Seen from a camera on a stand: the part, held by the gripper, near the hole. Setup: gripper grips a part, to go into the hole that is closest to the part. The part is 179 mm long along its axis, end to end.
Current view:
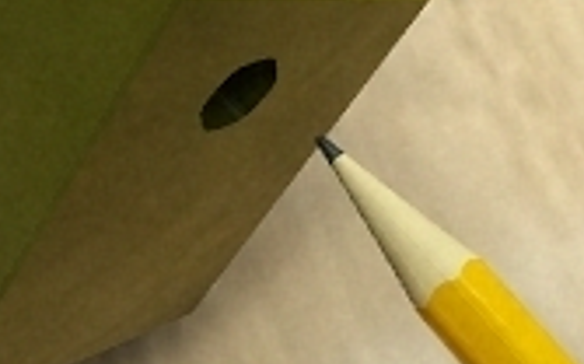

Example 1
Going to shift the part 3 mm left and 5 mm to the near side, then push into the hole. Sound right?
Not yet. Tilt the part's back end 4 degrees to the near side, pivoting on its leading end. Then make that move, and push it straight in.
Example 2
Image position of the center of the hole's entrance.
(240, 95)
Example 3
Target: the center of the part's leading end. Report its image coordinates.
(316, 135)
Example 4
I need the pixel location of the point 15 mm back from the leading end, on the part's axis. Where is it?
(423, 256)
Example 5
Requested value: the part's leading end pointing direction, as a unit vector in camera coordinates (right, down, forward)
[-0.64, -0.71, 0.30]
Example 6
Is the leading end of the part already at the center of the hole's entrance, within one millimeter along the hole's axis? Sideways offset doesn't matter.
no
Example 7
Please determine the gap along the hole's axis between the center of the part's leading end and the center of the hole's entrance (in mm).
6
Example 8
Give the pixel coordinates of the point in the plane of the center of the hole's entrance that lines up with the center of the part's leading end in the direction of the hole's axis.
(275, 90)
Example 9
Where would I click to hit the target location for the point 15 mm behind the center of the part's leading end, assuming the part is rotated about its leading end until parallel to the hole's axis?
(425, 253)
